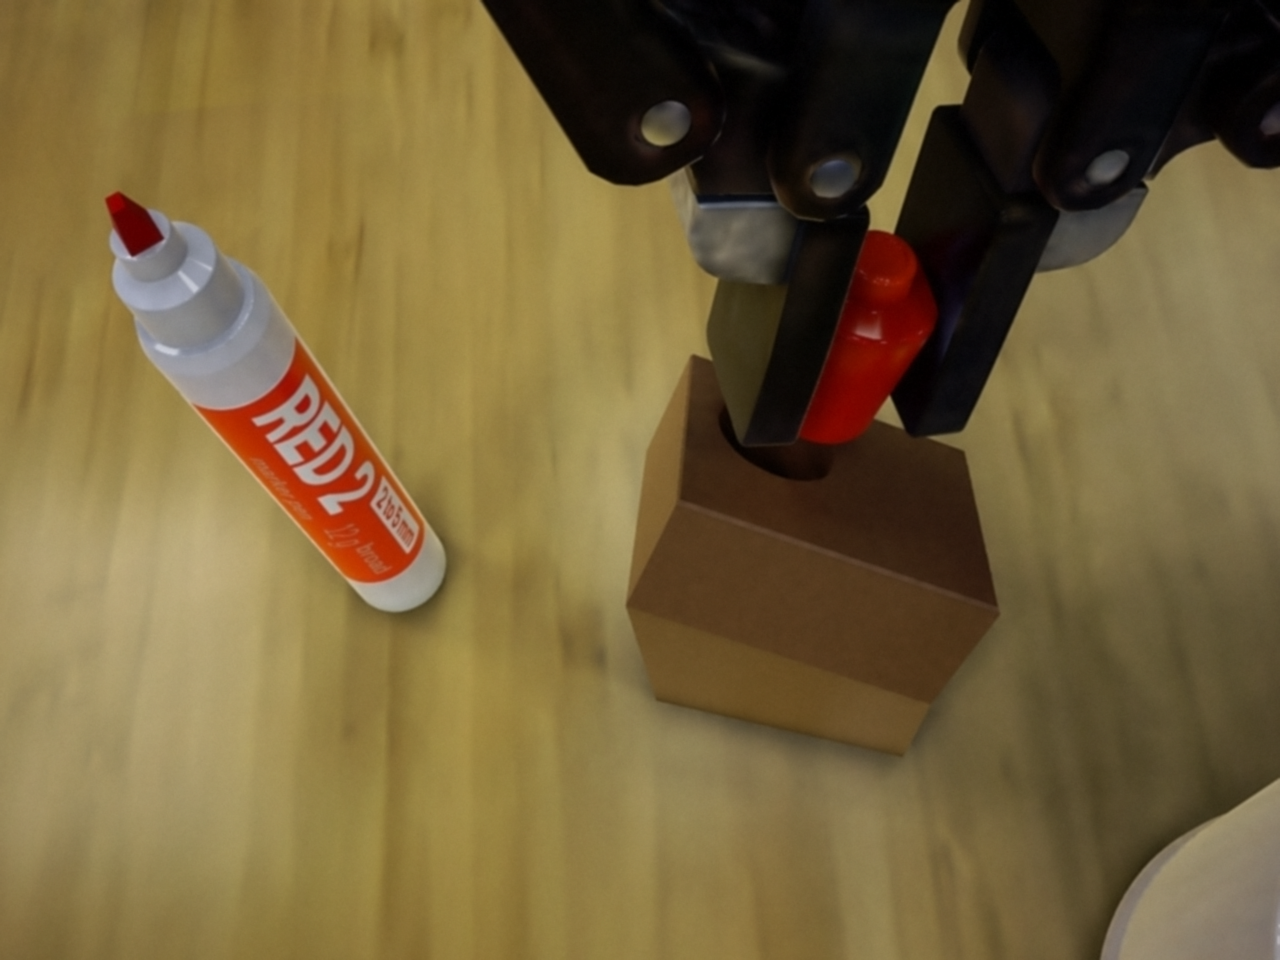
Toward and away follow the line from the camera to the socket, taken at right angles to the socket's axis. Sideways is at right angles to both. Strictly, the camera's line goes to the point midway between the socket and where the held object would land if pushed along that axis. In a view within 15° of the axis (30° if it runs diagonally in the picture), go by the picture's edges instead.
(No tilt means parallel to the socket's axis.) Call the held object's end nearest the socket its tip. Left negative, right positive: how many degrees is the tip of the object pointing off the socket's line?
3°
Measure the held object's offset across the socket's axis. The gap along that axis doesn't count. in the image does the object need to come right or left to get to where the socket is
left
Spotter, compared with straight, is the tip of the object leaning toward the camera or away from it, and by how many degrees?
Away from the camera, 21°
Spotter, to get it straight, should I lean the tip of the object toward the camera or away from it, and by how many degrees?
Toward the camera, 21°
